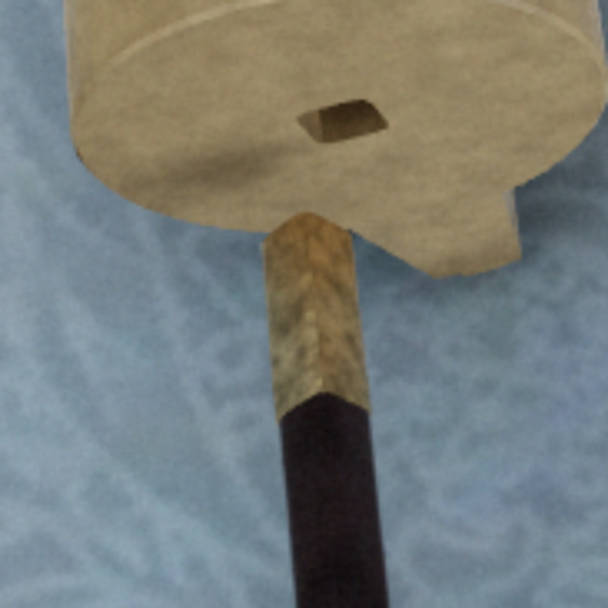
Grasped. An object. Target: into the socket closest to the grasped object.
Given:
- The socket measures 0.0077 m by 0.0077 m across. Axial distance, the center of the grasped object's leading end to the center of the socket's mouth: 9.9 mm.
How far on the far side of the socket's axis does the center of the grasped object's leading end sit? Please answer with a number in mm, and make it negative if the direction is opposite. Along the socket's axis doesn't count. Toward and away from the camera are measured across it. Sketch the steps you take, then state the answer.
Leading end at (305, 232), socket at (342, 122)
Gap along the axis ≈ 9.9 mm
Pushed straight in, it lands at (296, 140)
Its miss has a component of 14.0 px away from the camera
Scale that way ≈ 4.54 px/mm
Offset = 14.0 / 4.54 = 3.1 mm
=> 3.1
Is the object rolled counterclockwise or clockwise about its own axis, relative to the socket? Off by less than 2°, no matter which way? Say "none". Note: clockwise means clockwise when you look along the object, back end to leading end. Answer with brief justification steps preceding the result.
Across its leading end, its midline runs from (280, 250) to (330, 214)
Matched to the socket, that would run from (272, 243) to (338, 221)
So it's rolled about 24° counterclockwise
=> counterclockwise
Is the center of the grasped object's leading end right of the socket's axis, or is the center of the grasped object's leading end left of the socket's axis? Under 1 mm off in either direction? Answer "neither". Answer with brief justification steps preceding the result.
Leading end at (305, 232), socket at (342, 122)
Gap along the axis ≈ 9.9 mm
Pushed straight in, it lands at (296, 140)
Its miss has a component of 47.5 px left
Scale that way ≈ 10.25 px/mm
Offset = 47.5 / 10.25 = 4.6 mm
=> left
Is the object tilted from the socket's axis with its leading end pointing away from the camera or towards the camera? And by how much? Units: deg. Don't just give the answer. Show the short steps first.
If it were straight, the object would be seen about 66° from end-on
It's seen about 51° from end-on
Its back end leans 66 - 51 = 15° towards the camera, so its leading end points away from the camera
=> away, 15°
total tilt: 15°
